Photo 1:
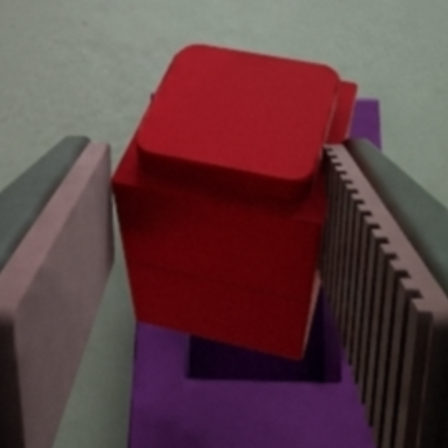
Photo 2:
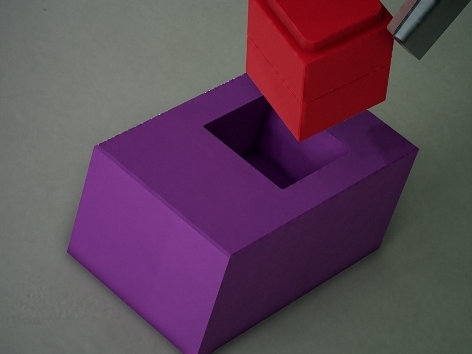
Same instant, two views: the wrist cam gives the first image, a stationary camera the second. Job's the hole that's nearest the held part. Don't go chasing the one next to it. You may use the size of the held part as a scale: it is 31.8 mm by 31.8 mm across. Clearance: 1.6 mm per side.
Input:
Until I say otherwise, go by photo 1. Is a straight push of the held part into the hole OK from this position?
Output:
Not yet. Tilt the held part's top 20° down in the image, pivoting on its bottom. Turn it 14° counterclockwise, as seen from its top. Shift the held part 6.4 mm right. Then push it straight in.

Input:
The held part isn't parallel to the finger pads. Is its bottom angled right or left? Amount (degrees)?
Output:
right, 1°

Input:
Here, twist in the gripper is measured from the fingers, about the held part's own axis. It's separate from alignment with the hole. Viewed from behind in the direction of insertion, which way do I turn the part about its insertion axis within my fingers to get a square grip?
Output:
Anticlockwise

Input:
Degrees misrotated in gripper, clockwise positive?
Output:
+16°
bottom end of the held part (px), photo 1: [238, 272]
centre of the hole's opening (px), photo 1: [262, 303]
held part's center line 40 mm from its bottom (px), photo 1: [241, 121]
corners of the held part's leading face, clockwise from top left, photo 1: [185, 197], [333, 228], [301, 361], [134, 321]
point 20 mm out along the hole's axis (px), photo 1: [268, 280]
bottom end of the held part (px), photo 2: [315, 85]
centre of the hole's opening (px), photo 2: [277, 138]
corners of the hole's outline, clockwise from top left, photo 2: [202, 125], [273, 90], [352, 150], [282, 189]
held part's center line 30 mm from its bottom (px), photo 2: [320, 24]
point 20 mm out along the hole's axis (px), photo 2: [294, 90]
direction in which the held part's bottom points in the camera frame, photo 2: [-0.02, 0.56, 0.83]
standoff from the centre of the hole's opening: 26.5 mm
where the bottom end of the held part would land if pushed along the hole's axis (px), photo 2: [292, 149]
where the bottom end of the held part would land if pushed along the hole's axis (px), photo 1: [235, 304]

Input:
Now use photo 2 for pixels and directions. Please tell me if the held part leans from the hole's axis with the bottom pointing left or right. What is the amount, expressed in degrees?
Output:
right, 9°

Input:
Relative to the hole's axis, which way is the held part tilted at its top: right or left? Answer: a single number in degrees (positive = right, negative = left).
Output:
-9
